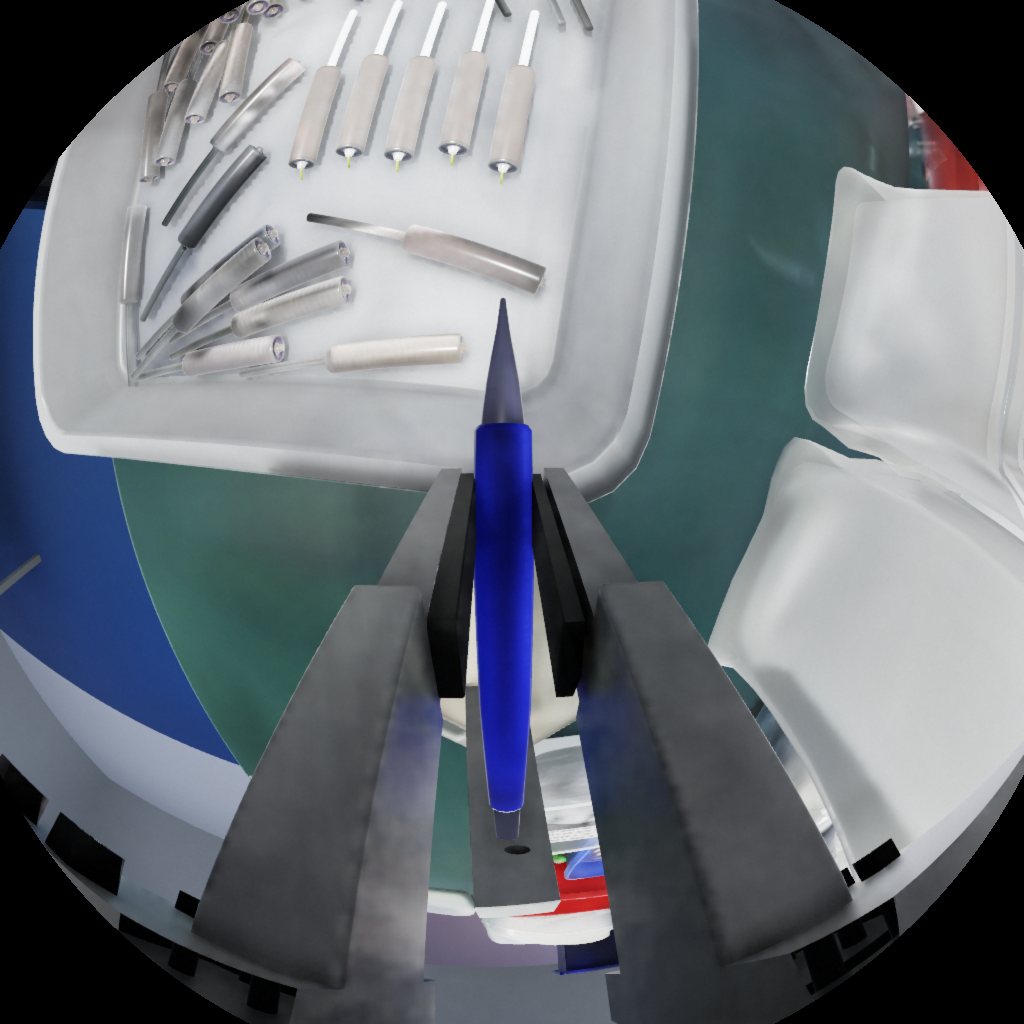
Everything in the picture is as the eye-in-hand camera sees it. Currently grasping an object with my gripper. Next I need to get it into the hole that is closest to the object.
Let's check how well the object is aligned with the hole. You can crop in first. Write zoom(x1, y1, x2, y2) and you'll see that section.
zoom(460, 790, 560, 890)
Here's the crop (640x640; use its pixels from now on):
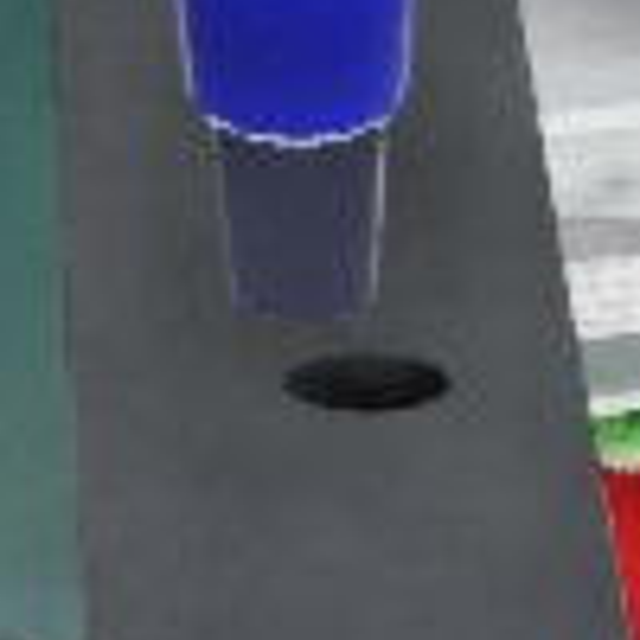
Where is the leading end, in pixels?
(302,318)
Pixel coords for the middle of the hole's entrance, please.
(367,383)
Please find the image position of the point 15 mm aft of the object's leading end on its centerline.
(299,160)
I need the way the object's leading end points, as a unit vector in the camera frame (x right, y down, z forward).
[0.00, 0.98, 0.18]
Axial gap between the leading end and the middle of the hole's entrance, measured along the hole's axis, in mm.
10.7 mm
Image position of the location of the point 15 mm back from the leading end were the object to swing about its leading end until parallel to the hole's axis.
(299,224)
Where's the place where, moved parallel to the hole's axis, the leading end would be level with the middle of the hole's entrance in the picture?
(304,375)
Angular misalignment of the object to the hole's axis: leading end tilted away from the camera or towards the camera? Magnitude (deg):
14° towards
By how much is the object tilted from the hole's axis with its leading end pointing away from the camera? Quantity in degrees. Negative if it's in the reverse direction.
-14
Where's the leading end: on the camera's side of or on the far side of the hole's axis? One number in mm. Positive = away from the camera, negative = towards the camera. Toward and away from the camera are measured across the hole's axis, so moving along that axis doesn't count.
0.5
